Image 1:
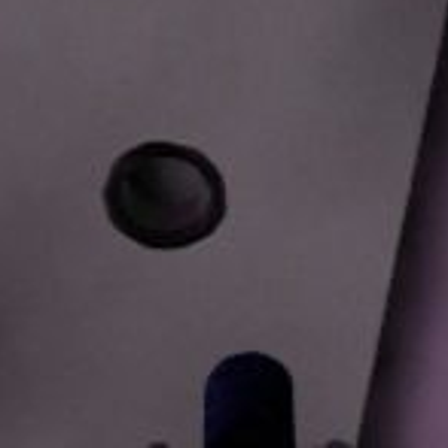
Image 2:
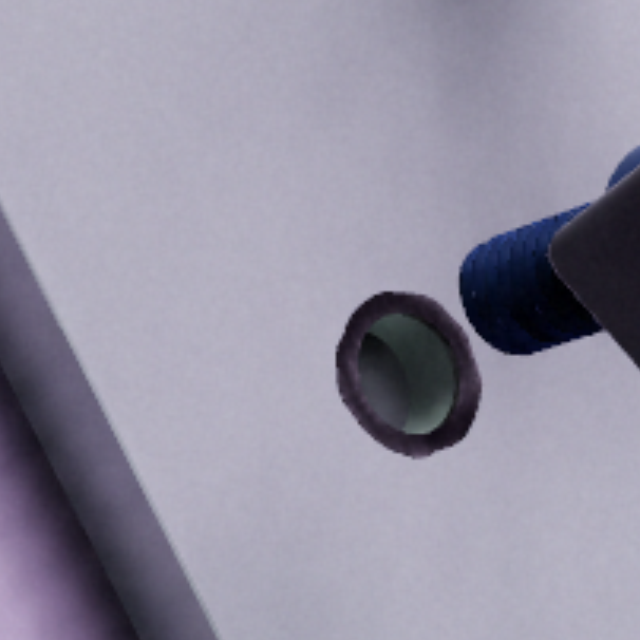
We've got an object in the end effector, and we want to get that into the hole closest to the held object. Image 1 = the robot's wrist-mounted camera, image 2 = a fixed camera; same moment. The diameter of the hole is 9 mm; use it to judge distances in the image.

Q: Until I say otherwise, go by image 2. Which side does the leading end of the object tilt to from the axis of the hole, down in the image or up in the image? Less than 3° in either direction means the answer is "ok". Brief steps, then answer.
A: Leading end at (507, 297)
10 mm back along its center line: (604, 264)
If it were straight, that would be at (603, 265)
The difference has a component of 0.2 px up in the image
At about 15.7 px/mm, that's 0.2 / 15.7 = 0.0 mm
Its back end leans asin(0.0 / 10) = 0° that way
Answer: ok
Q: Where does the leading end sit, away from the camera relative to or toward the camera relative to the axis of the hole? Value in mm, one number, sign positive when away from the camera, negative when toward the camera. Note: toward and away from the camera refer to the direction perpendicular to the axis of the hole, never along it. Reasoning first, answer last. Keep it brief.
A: Image 2: leading end at (507, 297), hole at (409, 373)
Image 1: leading end at (249, 387), hole at (164, 196)
Let g be the gap along the axis, d the offset away from image 2's camera, and s the offset downward in image 2
s ≈ -2.9 mm
In image 2 it looks 7.7 mm out along the axis: 0.62 g + 0.79 d + 0.01 s = 7.7
In image 1 it looks 8.6 mm across the axis (right is positive): -0.97 d + 0.23 s = 8.6
Solving: g = 24.6 mm, d = -9.6 mm
Answer: -9.6
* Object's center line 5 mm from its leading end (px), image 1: (249, 421)
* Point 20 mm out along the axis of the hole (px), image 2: (582, 317)
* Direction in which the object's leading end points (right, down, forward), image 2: [-0.74, 0.15, 0.65]
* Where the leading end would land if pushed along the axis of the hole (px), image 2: (295, 368)
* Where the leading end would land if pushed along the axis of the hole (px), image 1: (245, 243)
